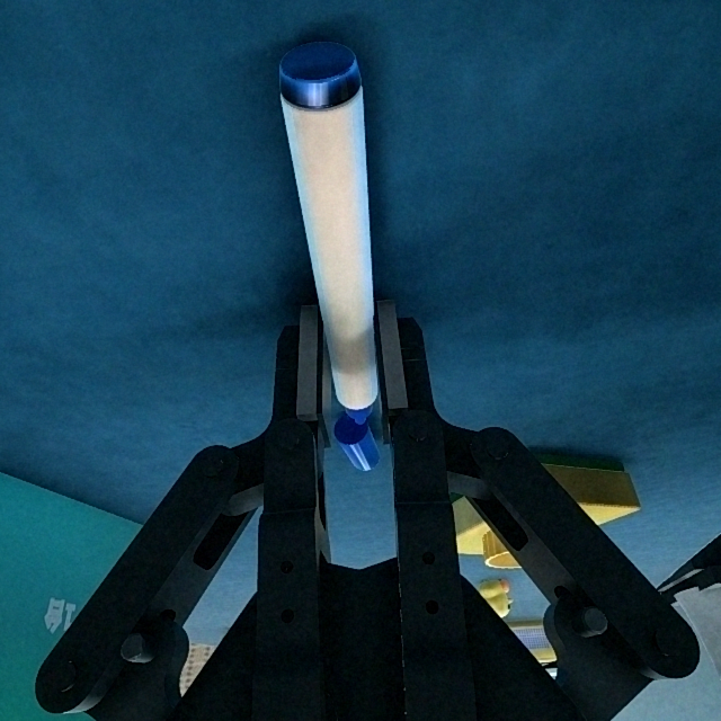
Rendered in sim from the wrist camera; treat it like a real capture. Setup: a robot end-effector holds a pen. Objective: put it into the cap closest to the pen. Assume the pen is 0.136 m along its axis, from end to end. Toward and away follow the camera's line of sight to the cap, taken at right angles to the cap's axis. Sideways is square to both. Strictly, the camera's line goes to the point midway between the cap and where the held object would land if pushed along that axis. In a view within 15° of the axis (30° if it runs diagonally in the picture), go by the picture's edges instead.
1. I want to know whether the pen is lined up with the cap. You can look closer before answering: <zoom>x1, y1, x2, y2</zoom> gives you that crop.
<zoom>300, 370, 420, 490</zoom>
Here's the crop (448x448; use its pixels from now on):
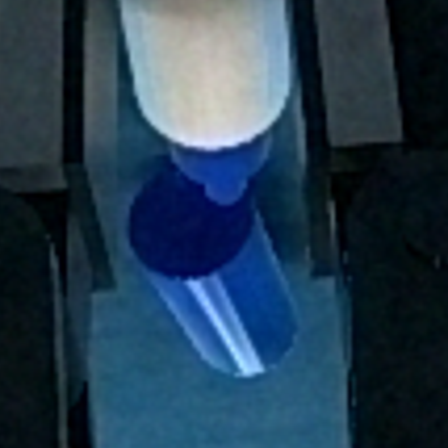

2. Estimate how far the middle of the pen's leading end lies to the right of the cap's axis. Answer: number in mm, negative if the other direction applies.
4.9

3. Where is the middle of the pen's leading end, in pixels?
(225,187)

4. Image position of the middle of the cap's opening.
(190,219)

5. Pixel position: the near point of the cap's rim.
(214,268)

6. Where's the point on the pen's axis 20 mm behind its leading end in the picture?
(214,93)

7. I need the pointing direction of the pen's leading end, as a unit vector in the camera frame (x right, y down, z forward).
[0.05, 0.55, 0.83]

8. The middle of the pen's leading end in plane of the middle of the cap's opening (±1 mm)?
no

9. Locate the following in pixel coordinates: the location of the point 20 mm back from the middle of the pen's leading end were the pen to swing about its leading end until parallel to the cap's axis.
(182,96)

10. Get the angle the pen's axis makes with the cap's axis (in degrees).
9 deg
